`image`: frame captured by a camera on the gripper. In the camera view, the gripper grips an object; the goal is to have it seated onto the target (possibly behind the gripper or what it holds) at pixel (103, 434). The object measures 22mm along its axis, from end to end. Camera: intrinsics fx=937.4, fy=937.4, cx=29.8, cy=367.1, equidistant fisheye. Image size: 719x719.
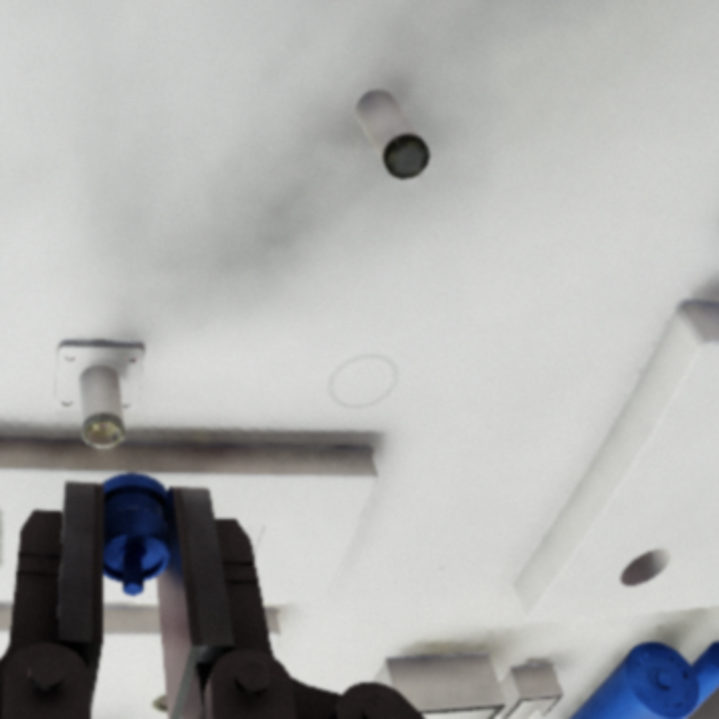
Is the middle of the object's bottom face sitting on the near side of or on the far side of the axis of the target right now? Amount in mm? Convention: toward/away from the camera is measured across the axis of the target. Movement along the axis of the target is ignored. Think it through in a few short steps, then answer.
Leading end at (131,498), target at (103,434)
Gap along the axis ≈ 14.0 mm
Pushed straight on, it lands at (126,443)
Its miss has a component of 11.3 px to the far side
Scale that way ≈ 3.58 px/mm
Offset = 11.3 / 3.58 = 3.2 mm
Answer: far side, 3.2 mm
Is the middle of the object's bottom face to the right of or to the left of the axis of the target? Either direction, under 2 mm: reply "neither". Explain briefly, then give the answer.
Leading end at (131,498), target at (103,434)
Gap along the axis ≈ 14.0 mm
Pushed straight on, it lands at (126,443)
Its miss has a component of 22.1 px right
Scale that way ≈ 5.18 px/mm
Offset = 22.1 / 5.18 = 4.3 mm
Answer: right
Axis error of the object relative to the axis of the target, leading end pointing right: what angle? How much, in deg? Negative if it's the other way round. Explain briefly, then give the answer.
Leading end at (131,498)
20 mm back along its center line: (134,581)
If it were straight, that would be at (137,588)
The difference has a component of 3.3 px left
At about 5.91 px/mm, that's 3.3 / 5.91 = 0.6 mm
Its rear end leans asin(0.6 / 20) = 2° that way, so its leading end points right
Answer: +2
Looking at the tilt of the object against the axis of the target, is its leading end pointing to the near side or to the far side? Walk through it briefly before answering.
If it were straight, the object would be seen about 50° from end-on
It's seen about 44° from end-on
Its rear end leans 50 - 44 = 6° to the near side, so its leading end points to the far side
Answer: far side
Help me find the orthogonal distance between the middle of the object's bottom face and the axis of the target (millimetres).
5.3 mm
